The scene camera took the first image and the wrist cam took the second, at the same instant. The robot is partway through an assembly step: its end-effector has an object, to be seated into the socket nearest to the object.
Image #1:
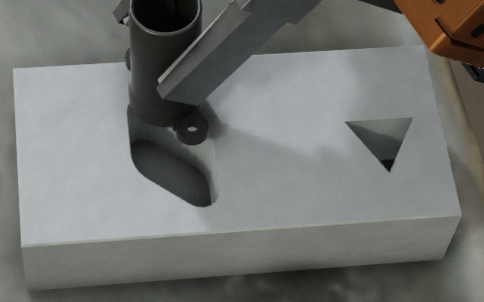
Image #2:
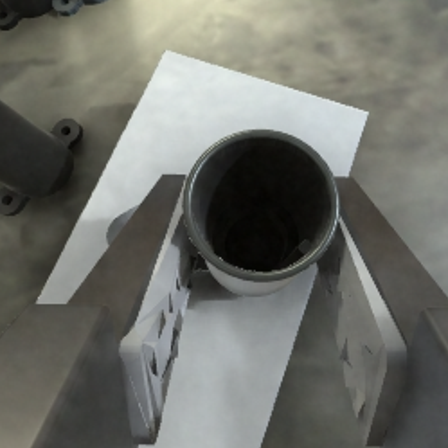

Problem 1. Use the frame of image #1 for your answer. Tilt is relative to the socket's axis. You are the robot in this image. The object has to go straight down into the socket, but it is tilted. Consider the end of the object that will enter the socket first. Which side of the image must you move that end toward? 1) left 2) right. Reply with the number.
1

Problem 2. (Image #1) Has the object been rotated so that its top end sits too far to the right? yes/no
no

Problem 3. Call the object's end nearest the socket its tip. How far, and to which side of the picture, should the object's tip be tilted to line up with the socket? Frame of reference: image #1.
2° to the left

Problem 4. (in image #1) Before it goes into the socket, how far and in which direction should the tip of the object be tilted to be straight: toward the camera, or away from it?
3° away from the camera

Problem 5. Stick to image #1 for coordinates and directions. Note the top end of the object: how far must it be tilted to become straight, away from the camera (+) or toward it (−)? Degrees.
-3°

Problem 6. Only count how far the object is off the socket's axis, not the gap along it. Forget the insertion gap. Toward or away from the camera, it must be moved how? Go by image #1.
Toward the camera

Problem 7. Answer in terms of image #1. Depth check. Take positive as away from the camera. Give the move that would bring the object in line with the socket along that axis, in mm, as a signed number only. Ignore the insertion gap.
-18

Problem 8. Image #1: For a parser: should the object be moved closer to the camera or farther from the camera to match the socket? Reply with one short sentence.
It should be moved closer to the camera.

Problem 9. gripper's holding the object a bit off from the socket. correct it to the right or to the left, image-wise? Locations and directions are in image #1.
to the right

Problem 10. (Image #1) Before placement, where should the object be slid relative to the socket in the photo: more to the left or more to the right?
It should be slid more to the right.

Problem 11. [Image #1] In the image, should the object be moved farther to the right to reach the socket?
Yes
